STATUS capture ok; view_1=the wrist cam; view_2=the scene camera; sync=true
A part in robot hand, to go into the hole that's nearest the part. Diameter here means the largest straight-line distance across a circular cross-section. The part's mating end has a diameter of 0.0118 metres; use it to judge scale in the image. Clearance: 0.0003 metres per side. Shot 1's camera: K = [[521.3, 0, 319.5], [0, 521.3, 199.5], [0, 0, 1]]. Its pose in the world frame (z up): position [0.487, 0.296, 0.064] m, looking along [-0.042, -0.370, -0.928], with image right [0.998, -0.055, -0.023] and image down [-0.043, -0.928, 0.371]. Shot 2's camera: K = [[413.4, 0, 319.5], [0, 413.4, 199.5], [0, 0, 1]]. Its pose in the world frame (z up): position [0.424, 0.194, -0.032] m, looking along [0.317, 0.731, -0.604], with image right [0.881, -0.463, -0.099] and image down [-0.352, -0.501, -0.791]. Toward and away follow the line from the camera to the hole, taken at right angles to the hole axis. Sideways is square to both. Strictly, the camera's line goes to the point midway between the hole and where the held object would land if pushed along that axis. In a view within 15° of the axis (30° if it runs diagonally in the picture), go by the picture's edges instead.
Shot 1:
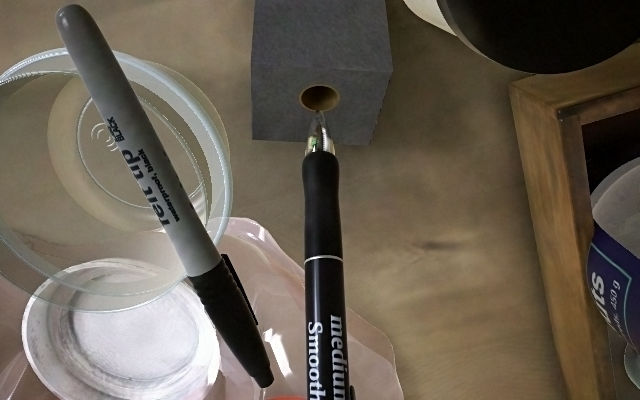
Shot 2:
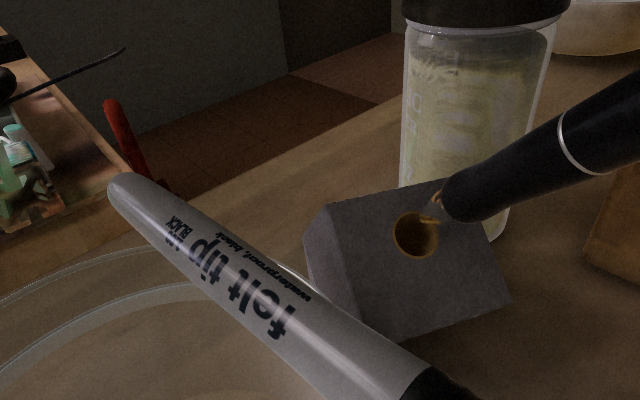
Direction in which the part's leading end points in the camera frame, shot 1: [-0.03, -0.89, 0.45]
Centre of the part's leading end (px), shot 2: [423, 218]
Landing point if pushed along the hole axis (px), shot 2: [410, 226]
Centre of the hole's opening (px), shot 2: [415, 234]
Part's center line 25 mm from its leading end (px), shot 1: [320, 178]
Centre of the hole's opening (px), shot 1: [319, 98]
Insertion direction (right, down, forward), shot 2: [-0.21, 0.31, 0.93]
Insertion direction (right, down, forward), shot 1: [-0.02, -0.86, 0.50]
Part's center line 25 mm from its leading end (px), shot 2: [479, 191]
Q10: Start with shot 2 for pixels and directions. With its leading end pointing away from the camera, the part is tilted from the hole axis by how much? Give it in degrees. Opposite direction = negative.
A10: 0
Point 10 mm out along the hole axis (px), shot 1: [319, 121]
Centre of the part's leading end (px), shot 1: [318, 112]
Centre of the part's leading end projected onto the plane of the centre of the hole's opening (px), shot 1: [318, 93]
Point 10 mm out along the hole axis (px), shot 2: [431, 225]
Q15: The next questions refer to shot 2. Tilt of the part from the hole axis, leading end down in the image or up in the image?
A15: Up
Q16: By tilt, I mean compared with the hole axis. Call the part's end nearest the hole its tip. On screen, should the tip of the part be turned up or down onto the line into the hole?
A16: down
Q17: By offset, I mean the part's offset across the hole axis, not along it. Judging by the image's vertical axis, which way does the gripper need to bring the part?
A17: Down
